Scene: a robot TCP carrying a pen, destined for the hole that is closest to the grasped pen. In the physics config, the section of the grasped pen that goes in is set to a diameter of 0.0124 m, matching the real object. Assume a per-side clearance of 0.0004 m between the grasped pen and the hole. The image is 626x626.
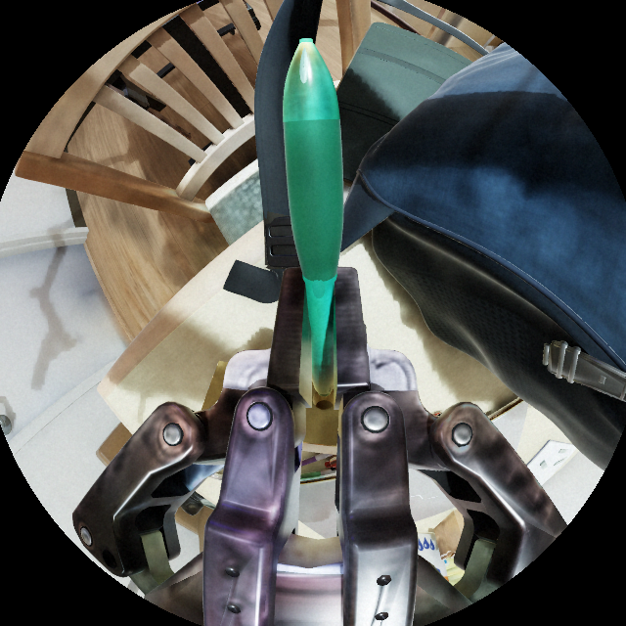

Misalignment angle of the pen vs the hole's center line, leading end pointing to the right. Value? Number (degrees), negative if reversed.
0

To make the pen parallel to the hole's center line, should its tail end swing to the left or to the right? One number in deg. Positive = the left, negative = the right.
0

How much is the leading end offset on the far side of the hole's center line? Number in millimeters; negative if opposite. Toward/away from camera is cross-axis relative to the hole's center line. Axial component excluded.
4

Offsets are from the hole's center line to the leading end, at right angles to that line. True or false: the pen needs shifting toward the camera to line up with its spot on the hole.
True

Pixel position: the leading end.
(324, 391)

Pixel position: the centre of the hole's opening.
(324, 399)

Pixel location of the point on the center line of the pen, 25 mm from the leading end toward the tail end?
(323, 372)

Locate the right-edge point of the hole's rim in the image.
(335, 398)

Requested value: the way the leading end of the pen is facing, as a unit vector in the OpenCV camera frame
[0.05, 0.66, 0.75]

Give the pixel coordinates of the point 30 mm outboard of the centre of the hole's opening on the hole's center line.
(323, 378)

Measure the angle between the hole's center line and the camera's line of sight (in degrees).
19

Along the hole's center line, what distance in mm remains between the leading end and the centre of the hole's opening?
4 mm

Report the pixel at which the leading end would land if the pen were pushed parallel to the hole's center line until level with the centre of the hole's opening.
(324, 393)

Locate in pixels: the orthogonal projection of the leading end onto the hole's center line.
(324, 396)
